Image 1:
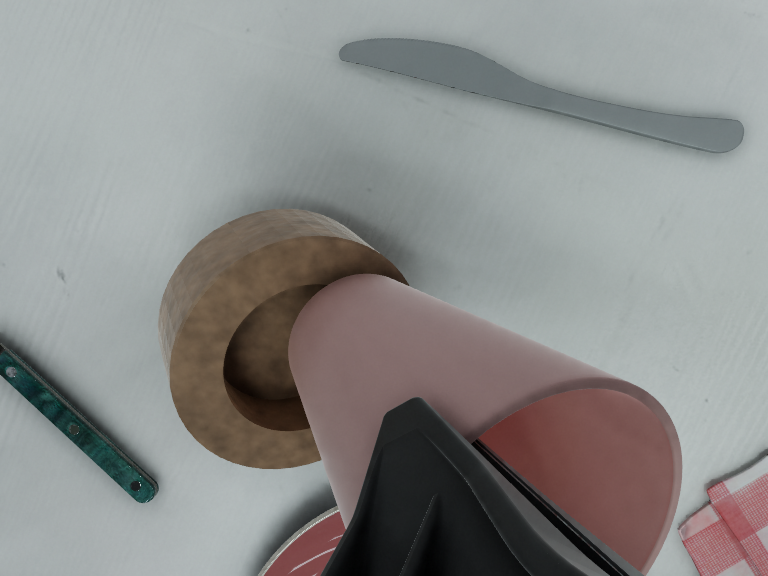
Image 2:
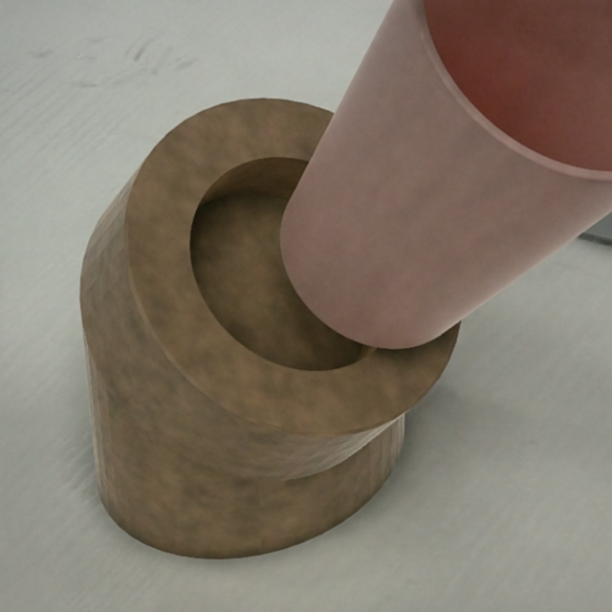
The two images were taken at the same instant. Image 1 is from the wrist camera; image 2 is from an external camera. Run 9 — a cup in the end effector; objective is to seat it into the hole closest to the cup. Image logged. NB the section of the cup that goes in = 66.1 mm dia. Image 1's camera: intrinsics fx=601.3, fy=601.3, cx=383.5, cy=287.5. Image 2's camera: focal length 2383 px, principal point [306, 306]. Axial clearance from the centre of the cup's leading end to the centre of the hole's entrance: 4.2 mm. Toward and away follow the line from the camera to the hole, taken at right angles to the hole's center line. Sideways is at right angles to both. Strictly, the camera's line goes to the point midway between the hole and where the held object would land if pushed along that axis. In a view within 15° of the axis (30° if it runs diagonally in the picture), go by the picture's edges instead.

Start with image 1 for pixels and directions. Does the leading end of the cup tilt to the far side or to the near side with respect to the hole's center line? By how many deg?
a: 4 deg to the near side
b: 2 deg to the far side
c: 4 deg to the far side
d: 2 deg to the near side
c
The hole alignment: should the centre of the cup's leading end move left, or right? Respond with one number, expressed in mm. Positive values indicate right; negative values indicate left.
-21.8
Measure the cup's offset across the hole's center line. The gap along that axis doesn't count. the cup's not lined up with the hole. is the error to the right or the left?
to the right
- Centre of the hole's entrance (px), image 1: [306, 360]
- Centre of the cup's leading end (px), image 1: [357, 341]
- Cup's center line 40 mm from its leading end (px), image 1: [396, 383]
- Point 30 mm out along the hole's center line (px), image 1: [331, 397]
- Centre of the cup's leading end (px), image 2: [372, 259]
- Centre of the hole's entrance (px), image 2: [298, 262]
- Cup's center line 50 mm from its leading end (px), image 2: [443, 177]
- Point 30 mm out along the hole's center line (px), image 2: [339, 221]
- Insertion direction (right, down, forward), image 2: [-0.39, 0.37, 0.84]
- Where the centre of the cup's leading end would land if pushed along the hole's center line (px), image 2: [366, 264]
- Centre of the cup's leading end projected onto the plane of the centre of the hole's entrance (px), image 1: [353, 337]
